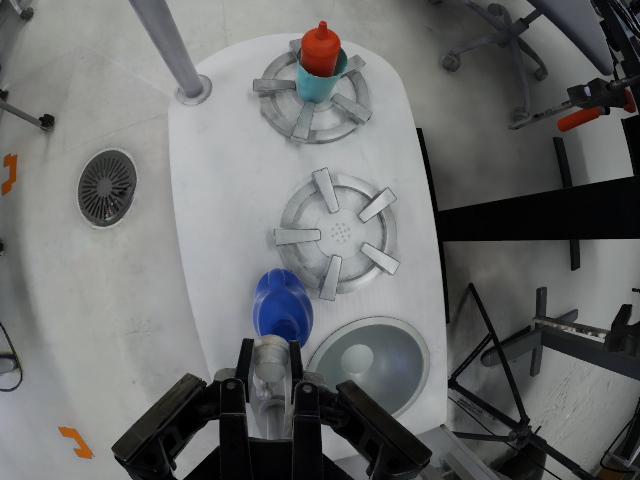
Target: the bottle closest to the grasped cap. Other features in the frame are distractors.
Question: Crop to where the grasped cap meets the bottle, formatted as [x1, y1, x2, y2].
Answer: [210, 290, 310, 390]
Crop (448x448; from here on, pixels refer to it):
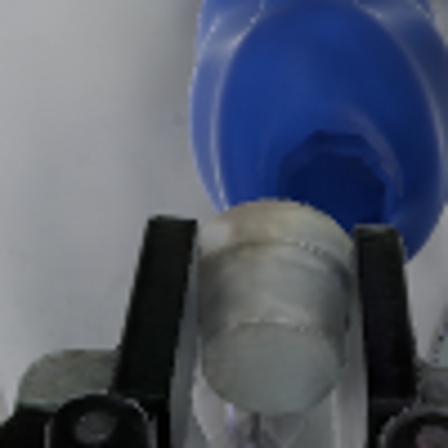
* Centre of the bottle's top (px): (335, 201)
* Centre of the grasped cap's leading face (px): (274, 262)
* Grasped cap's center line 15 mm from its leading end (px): (271, 328)
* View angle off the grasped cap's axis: 39.3 deg
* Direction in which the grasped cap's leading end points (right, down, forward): [-0.11, -0.30, 0.95]
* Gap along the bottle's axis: 14.6 mm
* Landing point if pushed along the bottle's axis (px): (275, 229)
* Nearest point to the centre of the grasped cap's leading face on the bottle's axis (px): (339, 232)
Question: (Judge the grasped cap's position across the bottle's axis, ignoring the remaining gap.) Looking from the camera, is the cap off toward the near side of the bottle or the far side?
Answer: Far side
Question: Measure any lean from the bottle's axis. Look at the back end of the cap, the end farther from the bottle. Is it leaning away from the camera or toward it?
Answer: Away
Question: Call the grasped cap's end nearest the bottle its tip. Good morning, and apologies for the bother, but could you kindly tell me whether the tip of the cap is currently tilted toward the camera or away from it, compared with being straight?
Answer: Toward
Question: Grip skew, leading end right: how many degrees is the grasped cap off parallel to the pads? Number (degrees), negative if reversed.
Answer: 0.5
